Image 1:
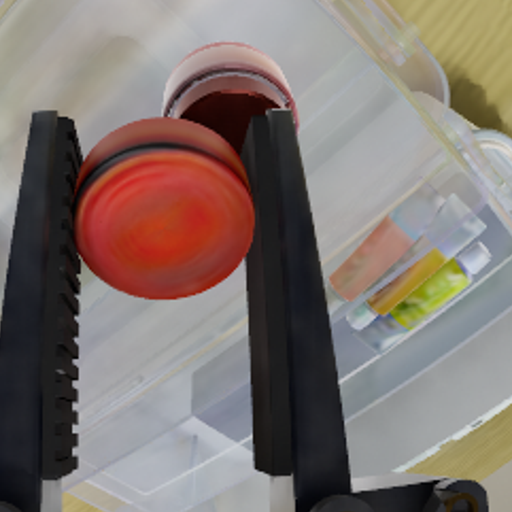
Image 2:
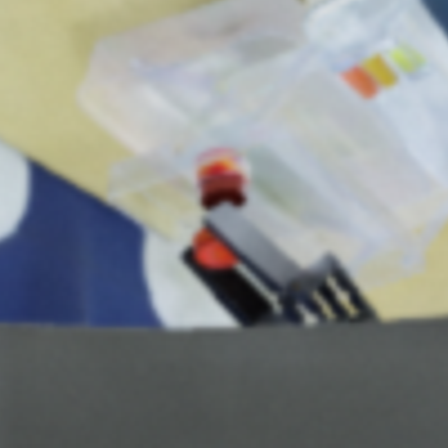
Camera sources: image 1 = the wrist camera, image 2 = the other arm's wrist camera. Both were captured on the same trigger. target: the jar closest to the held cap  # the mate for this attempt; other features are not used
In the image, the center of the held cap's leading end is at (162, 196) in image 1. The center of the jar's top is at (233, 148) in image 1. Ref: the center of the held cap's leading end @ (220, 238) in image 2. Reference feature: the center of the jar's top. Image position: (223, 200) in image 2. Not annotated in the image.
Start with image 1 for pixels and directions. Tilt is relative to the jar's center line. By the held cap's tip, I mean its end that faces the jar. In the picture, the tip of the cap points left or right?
left
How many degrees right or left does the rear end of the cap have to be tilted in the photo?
3° left.
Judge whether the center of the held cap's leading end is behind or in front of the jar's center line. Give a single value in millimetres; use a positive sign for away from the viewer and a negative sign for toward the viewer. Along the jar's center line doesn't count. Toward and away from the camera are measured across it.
1
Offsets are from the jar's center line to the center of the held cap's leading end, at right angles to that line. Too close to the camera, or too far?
Too far.
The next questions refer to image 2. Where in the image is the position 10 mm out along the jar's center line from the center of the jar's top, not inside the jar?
(224, 214)
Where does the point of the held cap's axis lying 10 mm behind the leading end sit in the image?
(221, 252)
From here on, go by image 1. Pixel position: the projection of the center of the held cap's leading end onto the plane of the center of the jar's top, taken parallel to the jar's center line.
(166, 155)
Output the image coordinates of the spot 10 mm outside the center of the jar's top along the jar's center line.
(236, 169)
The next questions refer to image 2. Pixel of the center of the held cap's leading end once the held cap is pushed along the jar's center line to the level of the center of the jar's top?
(218, 212)
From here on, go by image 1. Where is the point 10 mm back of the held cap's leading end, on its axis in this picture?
(163, 224)
